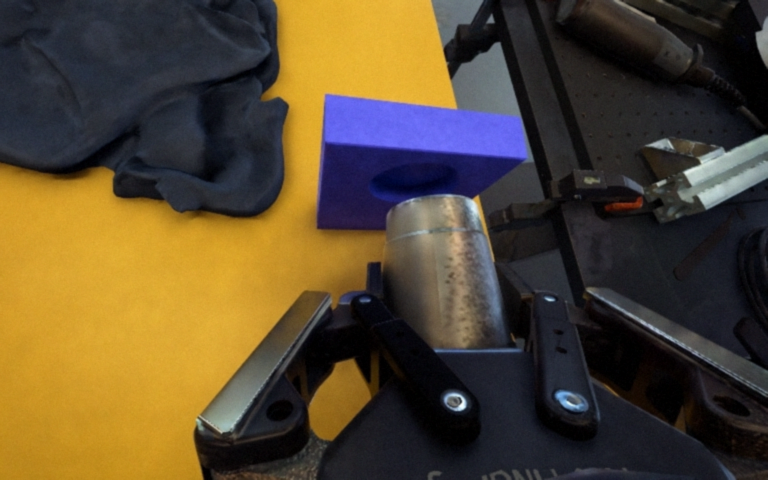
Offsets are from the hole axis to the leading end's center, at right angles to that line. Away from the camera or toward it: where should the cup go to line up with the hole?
Away from it
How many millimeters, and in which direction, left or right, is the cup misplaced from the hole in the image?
8.0 mm, right
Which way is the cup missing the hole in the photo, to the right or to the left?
It's missing it to the right.
